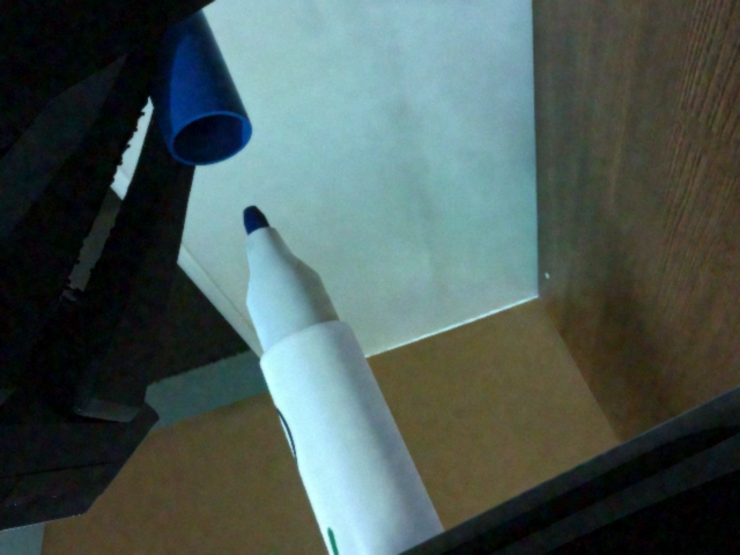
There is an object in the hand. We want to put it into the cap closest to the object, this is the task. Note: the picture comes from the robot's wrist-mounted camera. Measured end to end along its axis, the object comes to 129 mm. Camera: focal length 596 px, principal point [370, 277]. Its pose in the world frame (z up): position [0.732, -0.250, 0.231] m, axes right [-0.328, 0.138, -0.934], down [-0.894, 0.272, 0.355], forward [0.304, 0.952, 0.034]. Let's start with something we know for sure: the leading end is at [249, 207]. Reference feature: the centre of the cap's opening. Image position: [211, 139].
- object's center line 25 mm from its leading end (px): [300, 331]
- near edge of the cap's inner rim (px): [202, 117]
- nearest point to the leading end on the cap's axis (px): [236, 206]
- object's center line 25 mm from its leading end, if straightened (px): [298, 335]
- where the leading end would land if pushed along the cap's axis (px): [223, 141]
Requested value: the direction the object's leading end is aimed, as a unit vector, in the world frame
[0.99, 0.07, 0.09]
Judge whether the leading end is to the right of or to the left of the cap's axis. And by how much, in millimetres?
right, 1.9 mm
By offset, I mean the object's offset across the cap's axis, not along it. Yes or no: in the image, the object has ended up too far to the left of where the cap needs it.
No
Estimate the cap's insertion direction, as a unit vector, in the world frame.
[1.00, 0.00, 0.06]
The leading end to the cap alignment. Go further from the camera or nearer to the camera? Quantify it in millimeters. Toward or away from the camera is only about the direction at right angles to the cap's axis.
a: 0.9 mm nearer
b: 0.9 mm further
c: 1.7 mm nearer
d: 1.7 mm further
c
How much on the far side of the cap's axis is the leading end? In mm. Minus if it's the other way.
1.7
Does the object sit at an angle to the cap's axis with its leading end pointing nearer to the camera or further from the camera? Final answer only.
further
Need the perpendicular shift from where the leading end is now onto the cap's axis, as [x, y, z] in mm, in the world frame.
[-0.1, -2.0, 1.6]
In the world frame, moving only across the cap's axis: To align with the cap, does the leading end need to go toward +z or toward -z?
+z
